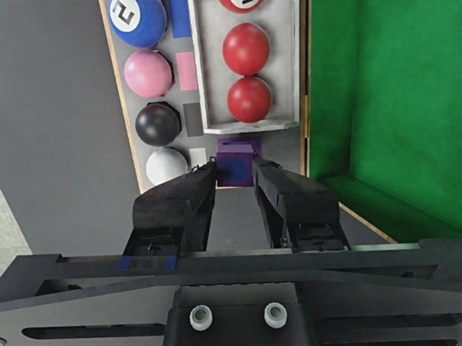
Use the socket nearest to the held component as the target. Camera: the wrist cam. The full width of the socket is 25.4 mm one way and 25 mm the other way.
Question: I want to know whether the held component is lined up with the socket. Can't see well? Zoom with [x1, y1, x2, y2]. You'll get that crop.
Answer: [200, 100, 300, 200]
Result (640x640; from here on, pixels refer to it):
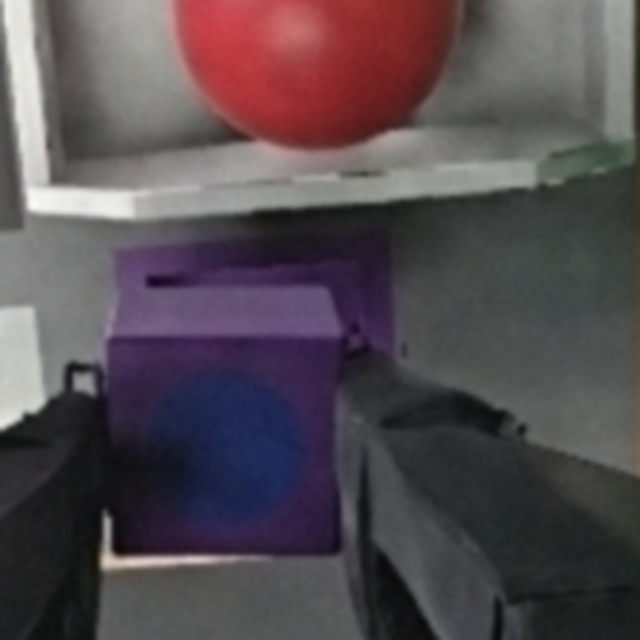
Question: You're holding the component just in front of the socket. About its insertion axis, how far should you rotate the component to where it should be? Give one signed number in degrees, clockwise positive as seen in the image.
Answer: -3°
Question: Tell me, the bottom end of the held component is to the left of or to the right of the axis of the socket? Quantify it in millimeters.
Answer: left, 4.1 mm
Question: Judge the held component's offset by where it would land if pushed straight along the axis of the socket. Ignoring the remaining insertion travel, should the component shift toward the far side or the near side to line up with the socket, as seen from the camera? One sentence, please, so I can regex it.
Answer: It should shift toward the far side.
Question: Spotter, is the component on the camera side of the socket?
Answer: Yes
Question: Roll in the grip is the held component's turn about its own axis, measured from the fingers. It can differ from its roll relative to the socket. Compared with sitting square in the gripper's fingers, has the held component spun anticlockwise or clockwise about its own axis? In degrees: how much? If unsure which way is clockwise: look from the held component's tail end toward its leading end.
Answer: clockwise, 2°
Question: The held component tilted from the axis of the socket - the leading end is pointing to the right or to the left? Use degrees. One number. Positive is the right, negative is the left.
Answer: -1
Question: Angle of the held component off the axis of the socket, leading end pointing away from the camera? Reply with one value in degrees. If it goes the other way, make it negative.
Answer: 1
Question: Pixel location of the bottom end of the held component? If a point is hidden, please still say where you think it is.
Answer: (223, 387)
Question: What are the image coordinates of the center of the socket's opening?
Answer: (260, 371)
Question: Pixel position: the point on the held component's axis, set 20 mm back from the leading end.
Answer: (224, 443)
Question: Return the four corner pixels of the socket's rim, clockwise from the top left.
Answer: (145, 275), (363, 261), (371, 464), (161, 476)
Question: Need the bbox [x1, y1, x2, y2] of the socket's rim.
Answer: [145, 261, 371, 476]
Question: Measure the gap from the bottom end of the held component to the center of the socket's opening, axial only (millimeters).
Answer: 21.2 mm
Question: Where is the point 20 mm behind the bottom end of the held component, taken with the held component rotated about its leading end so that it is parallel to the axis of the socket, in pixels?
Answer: (221, 448)
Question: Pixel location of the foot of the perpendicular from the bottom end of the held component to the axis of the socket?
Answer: (261, 427)
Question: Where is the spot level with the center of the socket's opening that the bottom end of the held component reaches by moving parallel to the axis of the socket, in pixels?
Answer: (225, 335)
